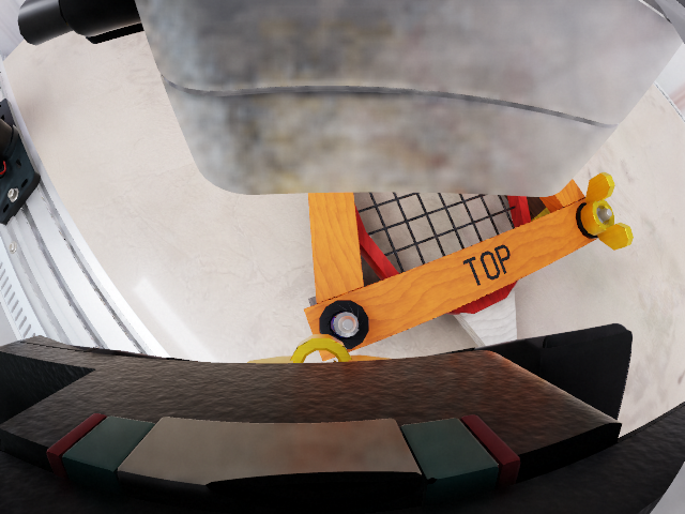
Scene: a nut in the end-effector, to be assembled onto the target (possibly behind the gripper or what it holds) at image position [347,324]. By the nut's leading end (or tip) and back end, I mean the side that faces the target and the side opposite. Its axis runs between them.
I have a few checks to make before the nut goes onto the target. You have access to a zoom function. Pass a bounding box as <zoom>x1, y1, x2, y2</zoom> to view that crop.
<zoom>260, 300, 380, 420</zoom>
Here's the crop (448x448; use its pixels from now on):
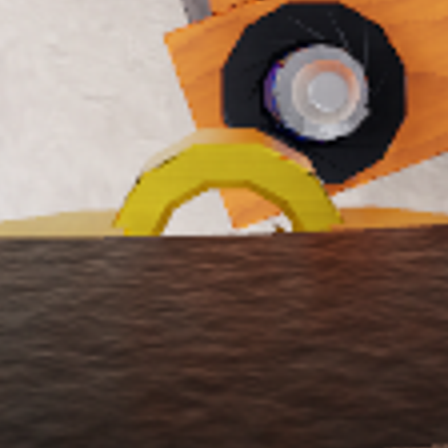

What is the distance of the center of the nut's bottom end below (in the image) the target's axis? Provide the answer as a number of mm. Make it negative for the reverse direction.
+14.9

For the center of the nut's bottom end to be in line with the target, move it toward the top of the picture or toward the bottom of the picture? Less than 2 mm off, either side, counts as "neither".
up

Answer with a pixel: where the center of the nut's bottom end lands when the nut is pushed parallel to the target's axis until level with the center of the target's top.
[229, 214]

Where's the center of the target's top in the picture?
[327, 92]

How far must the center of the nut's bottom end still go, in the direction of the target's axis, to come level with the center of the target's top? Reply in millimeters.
Hard to tell when looking along the axis: about 13 to 29 mm. A side view would help.

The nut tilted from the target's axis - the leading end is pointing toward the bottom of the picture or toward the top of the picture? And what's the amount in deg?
Unclear from this view: probably between 14° up and 56° down. I'd look again from closer, or from another side.

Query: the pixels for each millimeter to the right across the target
8.3

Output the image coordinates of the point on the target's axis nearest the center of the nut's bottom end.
[342, 91]

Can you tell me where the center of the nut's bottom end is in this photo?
[228, 233]

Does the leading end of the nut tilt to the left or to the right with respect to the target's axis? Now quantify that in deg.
Unclear from this view: somewhere between 13° left and 57° right. A closer look or another angle would help.
